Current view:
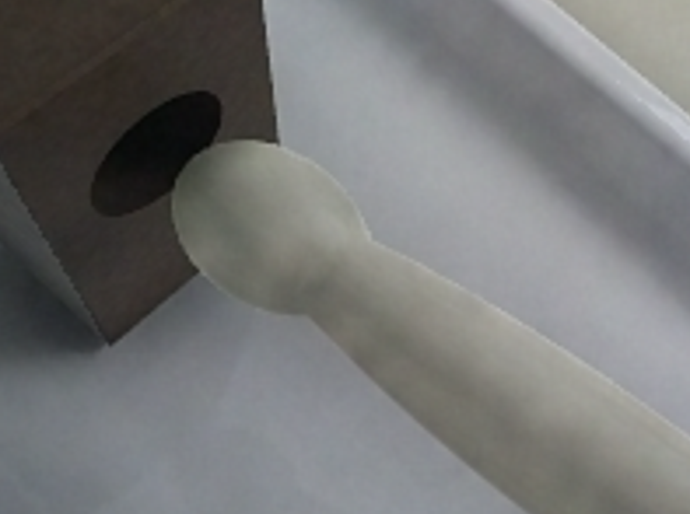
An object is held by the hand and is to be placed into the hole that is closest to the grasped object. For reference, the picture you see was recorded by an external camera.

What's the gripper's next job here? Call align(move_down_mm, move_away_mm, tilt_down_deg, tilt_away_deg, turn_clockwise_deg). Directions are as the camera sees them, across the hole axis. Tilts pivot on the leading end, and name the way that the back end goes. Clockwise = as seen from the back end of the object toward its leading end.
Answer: align(1.0, 2.1, 6, -1, 0)
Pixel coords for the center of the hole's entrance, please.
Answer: (159, 154)
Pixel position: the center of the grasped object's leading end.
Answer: (189, 167)
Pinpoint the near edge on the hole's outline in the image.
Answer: (129, 128)
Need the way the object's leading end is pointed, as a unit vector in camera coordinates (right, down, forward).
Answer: [-0.81, -0.58, 0.07]
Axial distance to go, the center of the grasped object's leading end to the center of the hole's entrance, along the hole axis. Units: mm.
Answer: 4 mm
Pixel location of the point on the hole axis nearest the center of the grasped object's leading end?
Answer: (188, 181)
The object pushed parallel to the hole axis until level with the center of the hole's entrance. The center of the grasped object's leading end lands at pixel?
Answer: (159, 140)
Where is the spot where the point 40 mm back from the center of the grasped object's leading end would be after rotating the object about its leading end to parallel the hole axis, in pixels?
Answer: (509, 456)
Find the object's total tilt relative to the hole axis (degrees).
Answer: 5.8°
